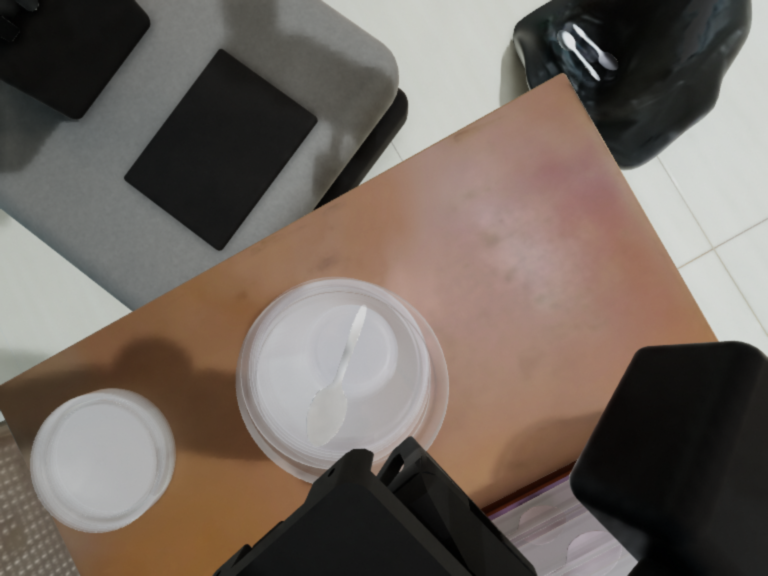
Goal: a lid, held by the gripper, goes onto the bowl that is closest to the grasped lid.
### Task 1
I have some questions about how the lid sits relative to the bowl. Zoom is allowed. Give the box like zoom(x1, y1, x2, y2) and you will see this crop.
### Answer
zoom(140, 196, 520, 576)
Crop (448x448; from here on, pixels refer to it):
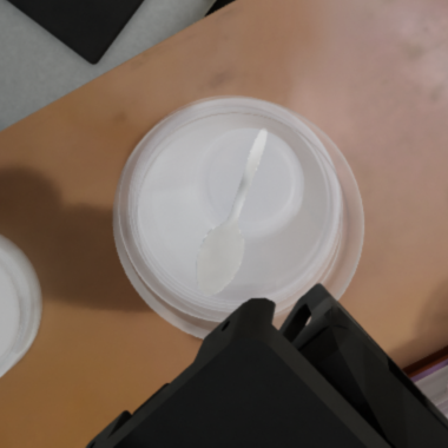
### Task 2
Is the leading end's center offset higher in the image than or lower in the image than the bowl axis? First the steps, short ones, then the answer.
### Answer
Leading end at (238, 219), bowl at (228, 208)
Gap along the axis ≈ 9.8 mm
Pushed straight on, it lands at (241, 214)
Its miss has a component of 5.6 px toward the bottom of the picture
Scale that way ≈ 1.96 px/mm
Offset = 5.6 / 1.96 = 2.9 mm
Answer: lower
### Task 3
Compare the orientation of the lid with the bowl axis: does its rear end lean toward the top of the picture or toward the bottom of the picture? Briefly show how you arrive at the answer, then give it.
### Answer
Leading end at (238, 219)
10 mm back along its center line: (234, 228)
If it were straight, that would be at (234, 226)
The difference has a component of 2.4 px toward the bottom of the picture
At about 2.2 px/mm, that's 2.4 / 2.2 = 1.1 mm
Its rear end leans asin(1.1 / 10) = 6° that way, so its leading end points toward the top of the picture
Answer: down
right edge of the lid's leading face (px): (362, 222)
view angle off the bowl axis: 18°
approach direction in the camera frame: [0.03, 0.03, 1.00]
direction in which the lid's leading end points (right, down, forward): [0.06, -0.08, 0.99]
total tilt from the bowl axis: 7°
